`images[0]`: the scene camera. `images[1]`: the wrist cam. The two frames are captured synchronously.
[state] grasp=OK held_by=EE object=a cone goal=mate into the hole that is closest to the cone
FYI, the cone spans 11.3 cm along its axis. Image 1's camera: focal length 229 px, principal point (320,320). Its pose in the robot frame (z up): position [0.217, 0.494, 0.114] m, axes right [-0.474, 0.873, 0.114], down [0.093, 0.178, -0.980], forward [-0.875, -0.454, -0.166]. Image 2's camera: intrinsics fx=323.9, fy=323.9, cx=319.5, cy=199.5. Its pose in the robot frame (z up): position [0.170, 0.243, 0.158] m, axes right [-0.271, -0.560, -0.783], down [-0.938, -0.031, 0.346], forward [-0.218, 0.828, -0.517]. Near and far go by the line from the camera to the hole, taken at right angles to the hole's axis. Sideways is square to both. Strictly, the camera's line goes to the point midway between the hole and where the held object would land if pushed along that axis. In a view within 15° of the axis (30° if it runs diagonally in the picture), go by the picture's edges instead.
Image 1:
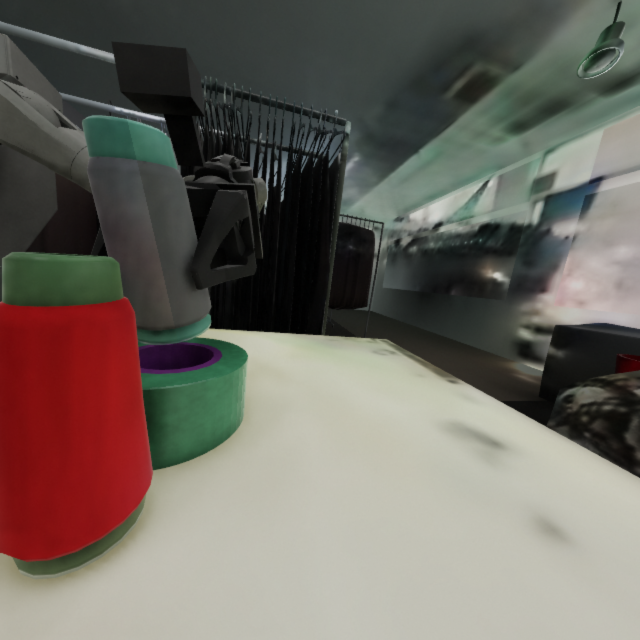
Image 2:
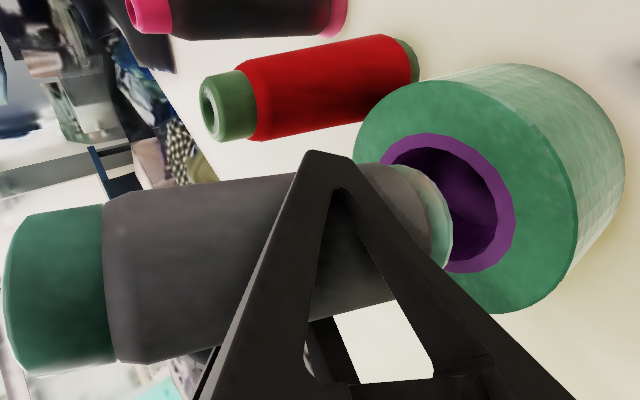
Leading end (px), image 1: (174,327)
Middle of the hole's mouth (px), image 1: (173,355)
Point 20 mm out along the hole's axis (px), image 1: (174,328)
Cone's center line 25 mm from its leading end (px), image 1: (165,293)
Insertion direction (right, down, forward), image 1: [-0.11, 0.98, 0.17]
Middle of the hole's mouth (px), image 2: (432,205)
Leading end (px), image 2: (400,224)
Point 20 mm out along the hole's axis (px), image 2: (401,223)
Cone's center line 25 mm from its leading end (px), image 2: (348,232)
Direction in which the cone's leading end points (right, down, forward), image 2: [0.87, -0.07, 0.49]
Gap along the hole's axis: 20.9 mm
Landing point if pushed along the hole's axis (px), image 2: (432,206)
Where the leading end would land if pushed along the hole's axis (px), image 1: (174,355)
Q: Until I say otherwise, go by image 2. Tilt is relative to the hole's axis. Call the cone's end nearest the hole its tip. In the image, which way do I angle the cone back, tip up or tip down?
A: Tip up
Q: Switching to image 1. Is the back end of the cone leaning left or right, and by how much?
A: Left, 11.4°
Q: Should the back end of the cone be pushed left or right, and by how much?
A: Right, 11.4°
